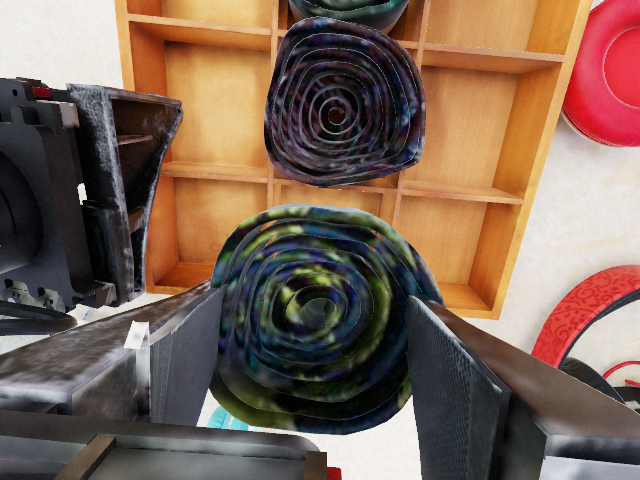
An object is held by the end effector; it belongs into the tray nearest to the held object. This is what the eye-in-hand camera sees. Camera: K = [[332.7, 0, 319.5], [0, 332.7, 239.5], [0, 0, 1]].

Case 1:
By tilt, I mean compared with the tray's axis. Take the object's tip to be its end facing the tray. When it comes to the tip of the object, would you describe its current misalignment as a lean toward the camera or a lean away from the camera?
Away
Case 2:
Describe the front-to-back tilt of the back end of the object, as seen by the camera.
Leaning toward the camera
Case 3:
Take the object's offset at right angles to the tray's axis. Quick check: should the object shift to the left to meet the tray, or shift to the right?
It should shift to the right.
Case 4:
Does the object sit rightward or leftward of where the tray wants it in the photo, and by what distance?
Leftward, 6.5 mm
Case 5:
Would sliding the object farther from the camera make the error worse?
No
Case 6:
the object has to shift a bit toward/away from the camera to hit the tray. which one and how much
away, 2.5 mm
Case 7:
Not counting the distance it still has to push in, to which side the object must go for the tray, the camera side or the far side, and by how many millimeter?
To the far side, 2.5 mm.
